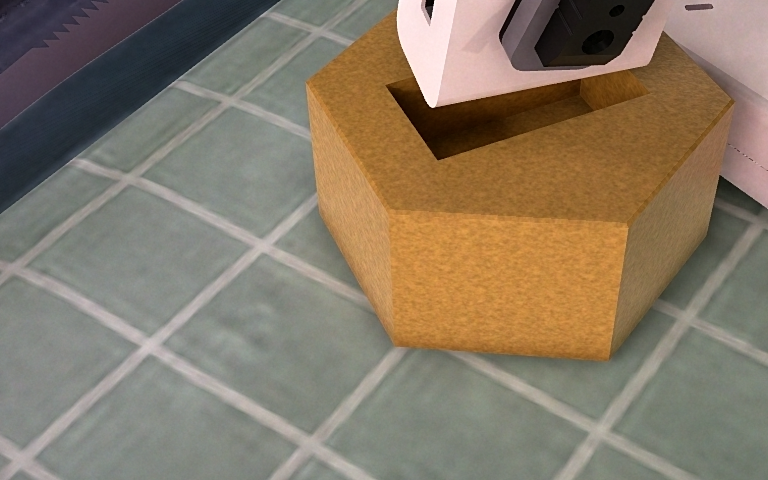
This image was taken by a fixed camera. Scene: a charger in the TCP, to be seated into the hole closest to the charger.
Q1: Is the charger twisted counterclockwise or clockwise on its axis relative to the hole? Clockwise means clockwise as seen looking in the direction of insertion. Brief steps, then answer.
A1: Across its bottom, its midline runs from [413, 73] to [620, 34]
Matched to the hole, that would run from [416, 80] to [616, 28]
So it's rolled about 4° clockwise
=> Clockwise

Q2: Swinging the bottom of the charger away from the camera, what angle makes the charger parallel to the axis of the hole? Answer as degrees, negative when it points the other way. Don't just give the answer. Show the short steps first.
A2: If it were straight, the charger would be seen about 53° from end-on
It's seen about 44° from end-on
Its upper end leans 53 - 44 = 9° toward the camera, so its bottom points away from the camera
=> -9

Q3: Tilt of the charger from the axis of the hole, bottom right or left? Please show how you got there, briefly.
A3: Bottom at [519, 53]
10 mm back along its center line: [527, 21]
If it were straight, that would be at [521, 15]
The difference has a component of 6.9 px right
At about 4.75 px/mm, that's 6.9 / 4.75 = 1.5 mm
Its upper end leans asin(1.5 / 10) = 9° that way, so its bottom points left
=> Left

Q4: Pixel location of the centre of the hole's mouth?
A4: [516, 89]

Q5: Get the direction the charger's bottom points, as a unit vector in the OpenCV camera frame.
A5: [-0.09, 0.56, 0.82]

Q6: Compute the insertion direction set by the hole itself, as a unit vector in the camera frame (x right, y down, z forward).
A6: [0.04, 0.70, 0.71]

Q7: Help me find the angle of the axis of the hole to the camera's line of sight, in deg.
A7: 52°

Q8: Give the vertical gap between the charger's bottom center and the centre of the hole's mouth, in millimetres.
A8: 9.6 mm

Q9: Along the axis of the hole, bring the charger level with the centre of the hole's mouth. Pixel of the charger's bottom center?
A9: [517, 88]

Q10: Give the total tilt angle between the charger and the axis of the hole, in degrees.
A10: 13°
